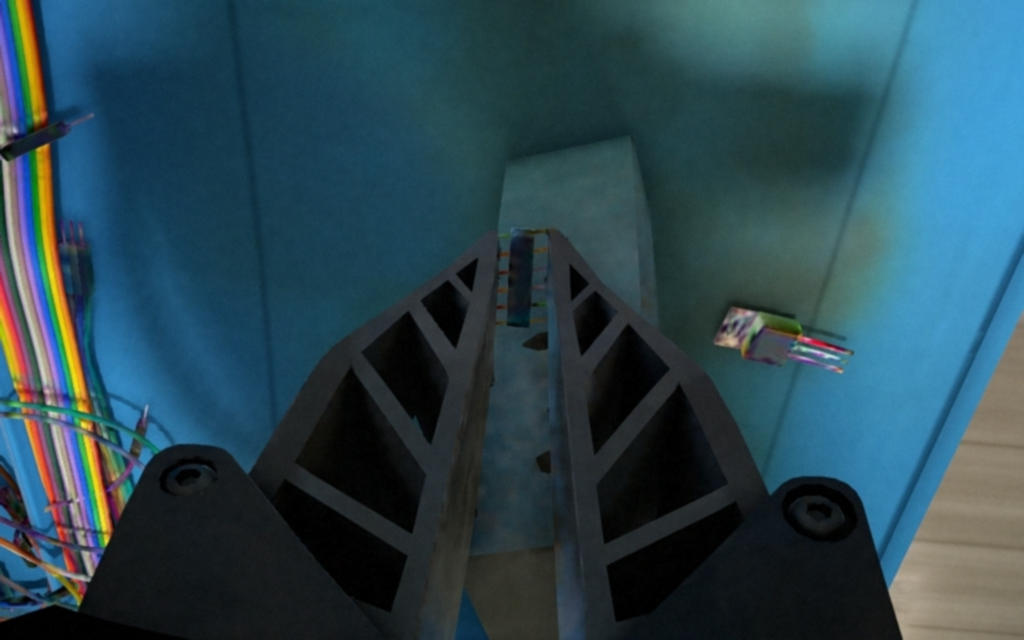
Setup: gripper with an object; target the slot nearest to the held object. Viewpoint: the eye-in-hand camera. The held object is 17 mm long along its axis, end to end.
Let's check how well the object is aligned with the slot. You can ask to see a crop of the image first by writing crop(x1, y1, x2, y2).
crop(440, 170, 680, 410)
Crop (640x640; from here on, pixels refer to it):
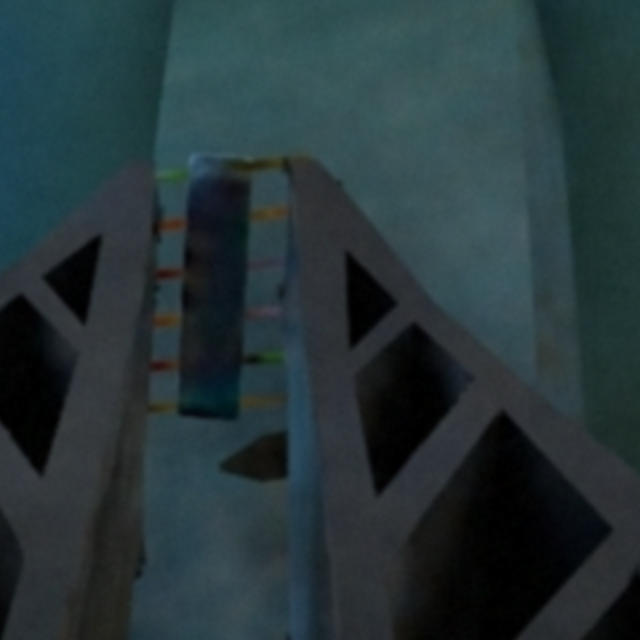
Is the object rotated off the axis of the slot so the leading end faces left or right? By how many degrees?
Left, 17 degrees
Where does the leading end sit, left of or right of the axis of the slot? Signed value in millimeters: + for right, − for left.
-4.0
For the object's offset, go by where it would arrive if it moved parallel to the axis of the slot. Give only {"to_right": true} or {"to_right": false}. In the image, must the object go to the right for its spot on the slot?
{"to_right": true}
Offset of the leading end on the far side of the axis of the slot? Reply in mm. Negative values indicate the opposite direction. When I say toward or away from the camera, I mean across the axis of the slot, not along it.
1.4
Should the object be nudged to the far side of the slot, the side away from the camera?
No
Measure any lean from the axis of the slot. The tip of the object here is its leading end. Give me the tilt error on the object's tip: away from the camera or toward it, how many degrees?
Away from the camera, 4°
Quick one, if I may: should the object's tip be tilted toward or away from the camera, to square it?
Toward
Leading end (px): (218, 417)
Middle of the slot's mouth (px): (306, 450)
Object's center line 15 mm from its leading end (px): (233, 191)
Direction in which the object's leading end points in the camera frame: [-0.04, 0.78, 0.62]
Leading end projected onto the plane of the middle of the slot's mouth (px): (232, 458)
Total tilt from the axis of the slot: 18 degrees
